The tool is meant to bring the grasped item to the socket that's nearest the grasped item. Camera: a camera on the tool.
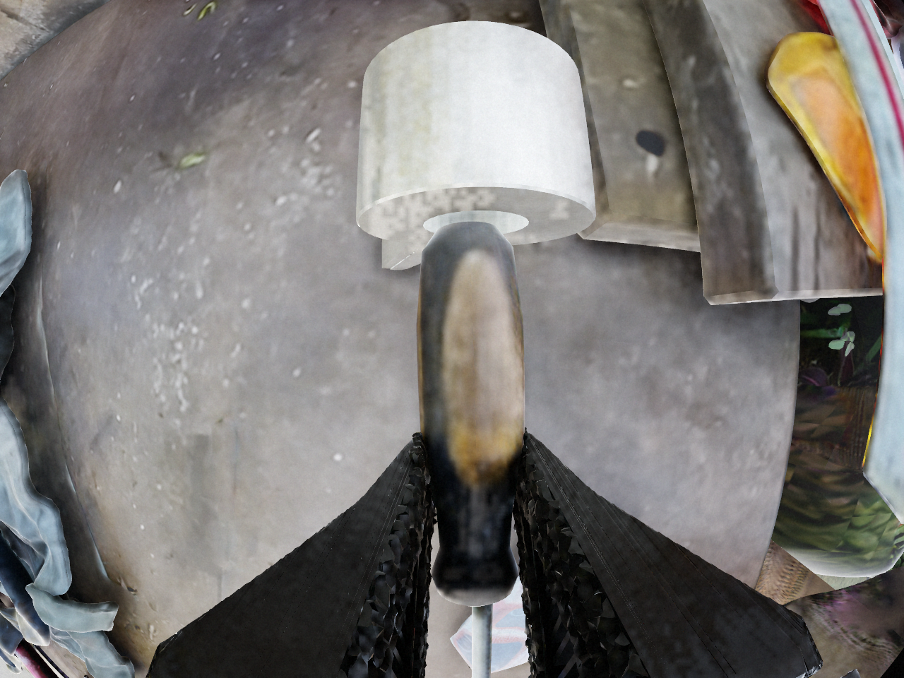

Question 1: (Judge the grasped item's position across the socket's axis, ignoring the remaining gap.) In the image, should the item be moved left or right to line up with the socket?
Right
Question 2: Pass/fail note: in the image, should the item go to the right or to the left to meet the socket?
To the right
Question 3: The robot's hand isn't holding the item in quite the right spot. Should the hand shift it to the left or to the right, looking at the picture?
It should shift it to the right.
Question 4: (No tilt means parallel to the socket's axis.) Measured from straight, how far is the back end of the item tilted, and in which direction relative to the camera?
6°, toward the camera
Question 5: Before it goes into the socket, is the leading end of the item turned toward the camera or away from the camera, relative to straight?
away
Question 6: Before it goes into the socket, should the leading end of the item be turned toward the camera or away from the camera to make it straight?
toward
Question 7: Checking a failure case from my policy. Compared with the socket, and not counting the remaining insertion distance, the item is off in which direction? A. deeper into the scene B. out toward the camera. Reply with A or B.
B
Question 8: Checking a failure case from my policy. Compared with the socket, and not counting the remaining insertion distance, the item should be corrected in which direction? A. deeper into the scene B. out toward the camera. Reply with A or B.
A
